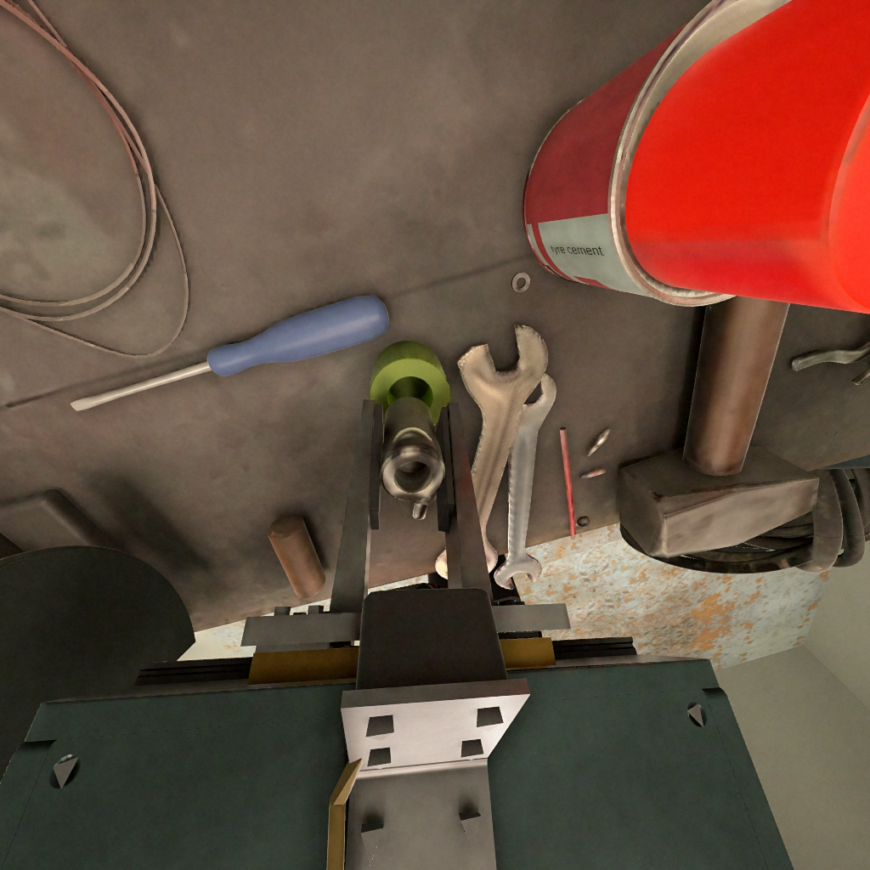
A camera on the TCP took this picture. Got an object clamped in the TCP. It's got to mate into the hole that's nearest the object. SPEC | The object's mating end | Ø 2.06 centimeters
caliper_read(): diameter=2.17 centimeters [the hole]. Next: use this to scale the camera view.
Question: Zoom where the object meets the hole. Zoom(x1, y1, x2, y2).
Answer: zoom(310, 340, 500, 530)
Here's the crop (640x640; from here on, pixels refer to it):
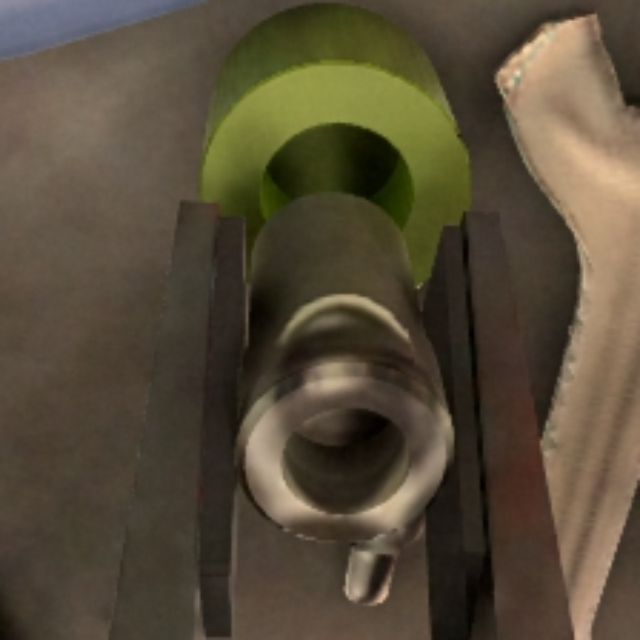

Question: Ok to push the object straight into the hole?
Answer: No. Shift the object 1.9 mm right and 3.3 mm closer to the camera. Then guide it straight in.

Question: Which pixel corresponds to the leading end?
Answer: (330, 264)

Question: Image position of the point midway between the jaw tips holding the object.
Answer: (335, 270)

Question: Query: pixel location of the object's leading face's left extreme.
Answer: (251, 272)

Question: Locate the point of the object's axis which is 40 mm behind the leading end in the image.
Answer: (347, 436)

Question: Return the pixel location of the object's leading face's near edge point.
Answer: (322, 191)

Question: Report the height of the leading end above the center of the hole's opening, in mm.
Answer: 14.5 mm

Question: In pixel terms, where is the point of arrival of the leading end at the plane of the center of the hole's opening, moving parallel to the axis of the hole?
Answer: (325, 218)
